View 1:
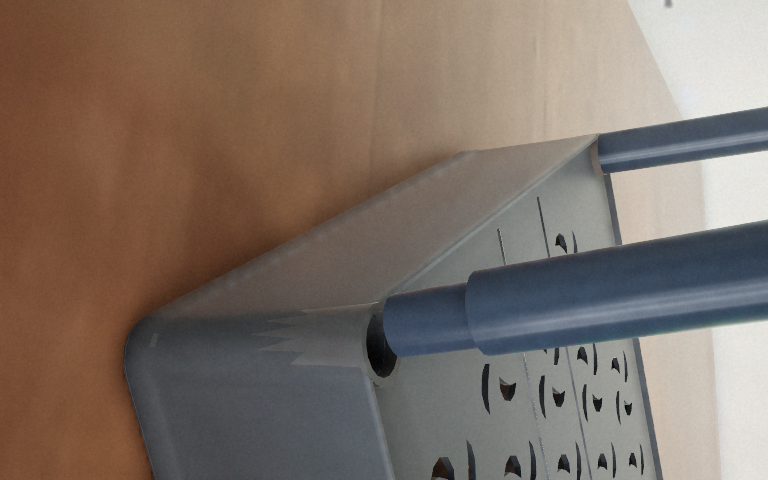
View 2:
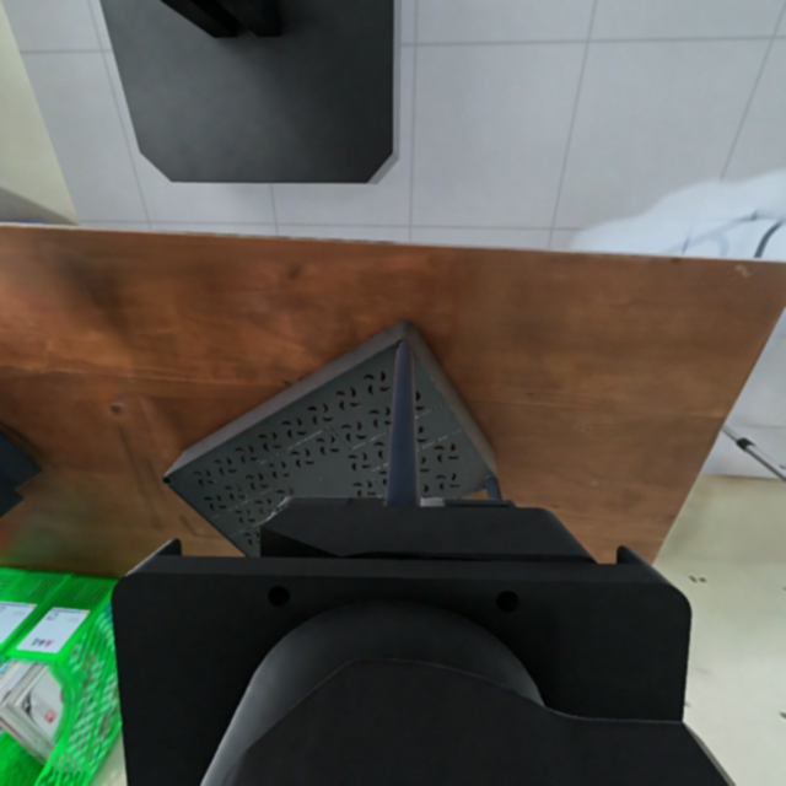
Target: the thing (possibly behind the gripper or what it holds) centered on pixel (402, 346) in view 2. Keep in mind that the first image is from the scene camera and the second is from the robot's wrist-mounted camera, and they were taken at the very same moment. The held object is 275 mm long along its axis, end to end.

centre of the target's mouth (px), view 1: (382, 344)
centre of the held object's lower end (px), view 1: (399, 325)
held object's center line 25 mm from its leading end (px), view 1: (519, 307)
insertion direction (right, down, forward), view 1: [-0.88, 0.11, 0.46]
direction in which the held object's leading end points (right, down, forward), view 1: [-0.86, 0.18, 0.48]
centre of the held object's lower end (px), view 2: (404, 346)
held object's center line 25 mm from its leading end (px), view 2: (404, 354)
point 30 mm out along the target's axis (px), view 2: (400, 357)
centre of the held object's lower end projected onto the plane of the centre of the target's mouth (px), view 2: (405, 344)
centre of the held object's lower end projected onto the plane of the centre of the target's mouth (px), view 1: (378, 327)
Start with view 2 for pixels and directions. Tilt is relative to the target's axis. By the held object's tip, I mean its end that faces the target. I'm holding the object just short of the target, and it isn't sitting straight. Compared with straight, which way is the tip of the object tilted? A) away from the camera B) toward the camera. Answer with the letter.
A
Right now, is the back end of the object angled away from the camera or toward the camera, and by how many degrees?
Toward the camera, 3 degrees
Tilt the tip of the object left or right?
Right
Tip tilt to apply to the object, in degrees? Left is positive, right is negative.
-3°
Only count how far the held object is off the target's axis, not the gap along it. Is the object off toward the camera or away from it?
toward
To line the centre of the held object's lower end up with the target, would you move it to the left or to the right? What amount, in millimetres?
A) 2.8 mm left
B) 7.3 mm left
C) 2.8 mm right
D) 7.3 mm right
A
